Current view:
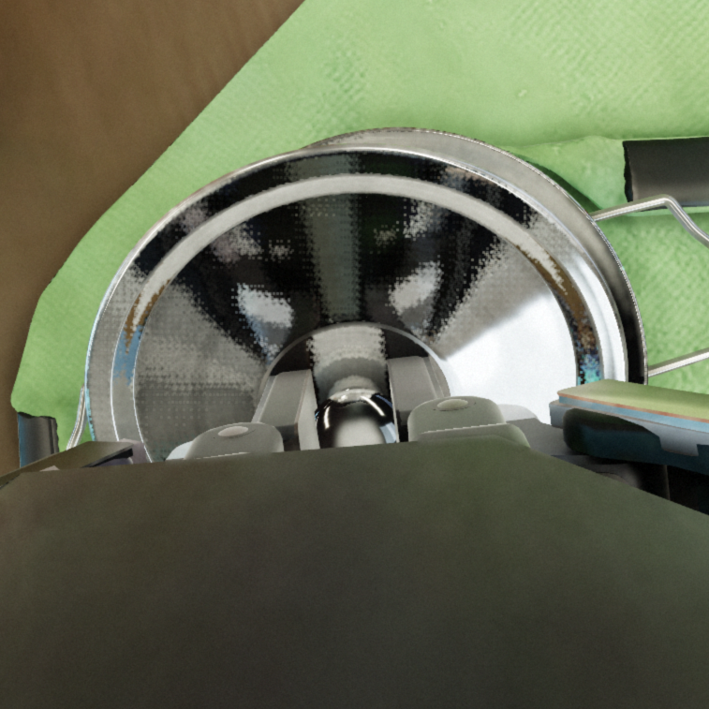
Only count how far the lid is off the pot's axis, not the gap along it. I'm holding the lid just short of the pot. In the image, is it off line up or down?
down

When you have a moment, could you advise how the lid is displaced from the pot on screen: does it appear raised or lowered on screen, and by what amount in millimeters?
Lowered, 2.2 mm

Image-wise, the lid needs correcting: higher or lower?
Higher

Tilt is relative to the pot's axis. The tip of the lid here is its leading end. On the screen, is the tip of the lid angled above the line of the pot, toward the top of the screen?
Yes

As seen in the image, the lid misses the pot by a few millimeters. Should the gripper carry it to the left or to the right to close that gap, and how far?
To the right, 10.0 mm

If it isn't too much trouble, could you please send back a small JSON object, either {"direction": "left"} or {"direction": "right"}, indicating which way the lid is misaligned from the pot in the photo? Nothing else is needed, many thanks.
{"direction": "left"}

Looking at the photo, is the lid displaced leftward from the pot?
Yes
